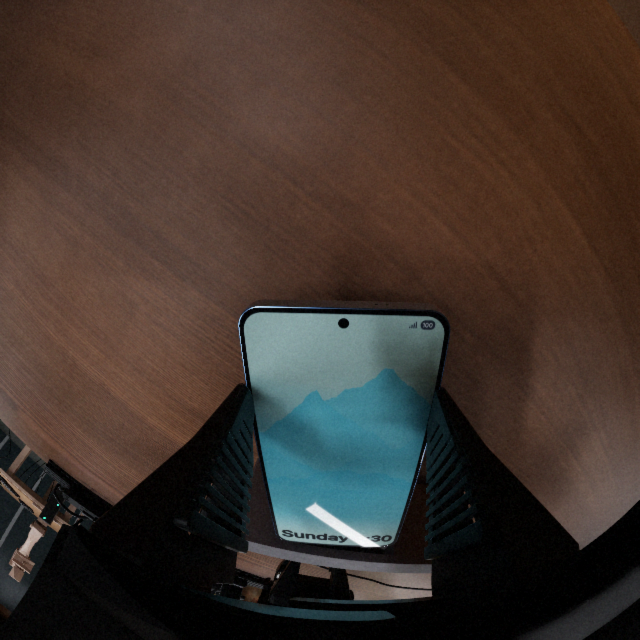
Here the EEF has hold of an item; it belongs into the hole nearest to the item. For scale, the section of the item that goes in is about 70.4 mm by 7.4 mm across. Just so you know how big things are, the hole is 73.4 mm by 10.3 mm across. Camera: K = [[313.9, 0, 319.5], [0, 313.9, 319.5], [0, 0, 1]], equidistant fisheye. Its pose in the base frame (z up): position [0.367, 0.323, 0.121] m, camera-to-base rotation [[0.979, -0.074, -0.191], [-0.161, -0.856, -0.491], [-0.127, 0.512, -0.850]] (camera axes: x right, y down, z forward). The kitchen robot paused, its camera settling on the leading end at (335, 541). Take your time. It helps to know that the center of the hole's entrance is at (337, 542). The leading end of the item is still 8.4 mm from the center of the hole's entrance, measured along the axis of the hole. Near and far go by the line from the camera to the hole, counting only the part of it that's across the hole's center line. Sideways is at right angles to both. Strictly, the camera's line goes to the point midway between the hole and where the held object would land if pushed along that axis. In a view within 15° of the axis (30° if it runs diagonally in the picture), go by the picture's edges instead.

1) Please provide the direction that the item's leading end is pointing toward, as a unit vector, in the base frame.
[-0.13, -0.98, 0.16]
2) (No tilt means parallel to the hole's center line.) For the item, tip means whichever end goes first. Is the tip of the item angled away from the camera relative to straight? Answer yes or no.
no
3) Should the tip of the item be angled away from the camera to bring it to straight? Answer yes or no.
yes
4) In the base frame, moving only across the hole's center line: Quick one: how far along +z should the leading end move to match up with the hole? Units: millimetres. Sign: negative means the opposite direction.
-2
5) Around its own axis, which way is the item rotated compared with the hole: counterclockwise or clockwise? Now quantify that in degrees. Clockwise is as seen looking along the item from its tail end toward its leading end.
counterclockwise, 2 deg
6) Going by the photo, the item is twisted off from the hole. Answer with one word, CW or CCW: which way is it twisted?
CCW
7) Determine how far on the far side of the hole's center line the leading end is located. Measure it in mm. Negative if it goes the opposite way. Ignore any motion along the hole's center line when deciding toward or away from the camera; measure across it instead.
-3
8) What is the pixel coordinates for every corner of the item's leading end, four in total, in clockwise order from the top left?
(284, 531), (388, 537), (388, 547), (282, 541)
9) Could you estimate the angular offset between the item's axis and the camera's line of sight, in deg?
28 deg
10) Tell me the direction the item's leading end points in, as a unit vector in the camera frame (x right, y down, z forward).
[0.01, 0.93, 0.37]
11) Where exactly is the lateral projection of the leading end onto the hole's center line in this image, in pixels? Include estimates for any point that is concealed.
(339, 538)
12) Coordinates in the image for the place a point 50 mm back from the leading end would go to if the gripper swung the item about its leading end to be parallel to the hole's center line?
(353, 510)
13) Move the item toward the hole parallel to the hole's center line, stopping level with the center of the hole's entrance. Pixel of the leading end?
(333, 544)
